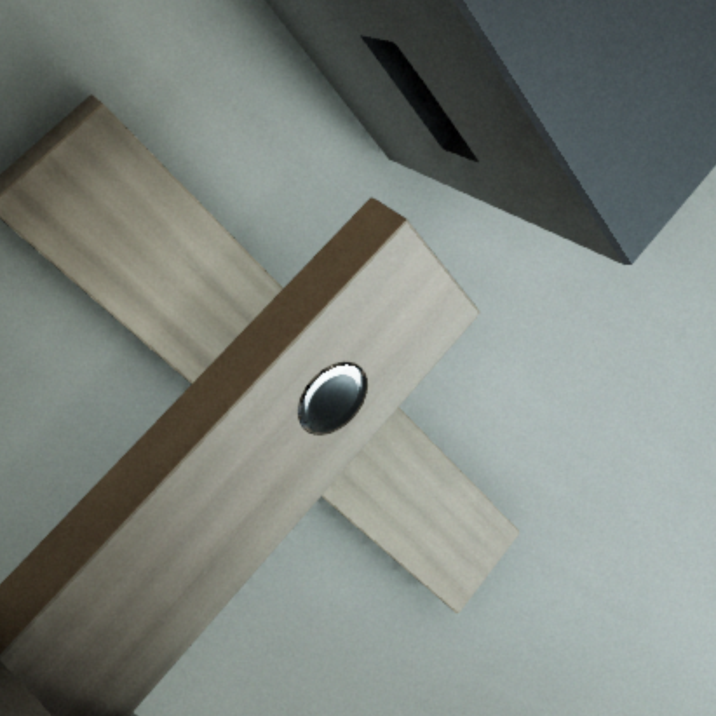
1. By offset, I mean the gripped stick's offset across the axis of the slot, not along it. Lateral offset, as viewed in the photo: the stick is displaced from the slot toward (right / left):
Right
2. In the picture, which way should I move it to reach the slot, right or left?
left
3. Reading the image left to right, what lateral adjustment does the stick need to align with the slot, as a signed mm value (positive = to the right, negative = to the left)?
-13 mm
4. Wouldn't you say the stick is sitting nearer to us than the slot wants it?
Yes
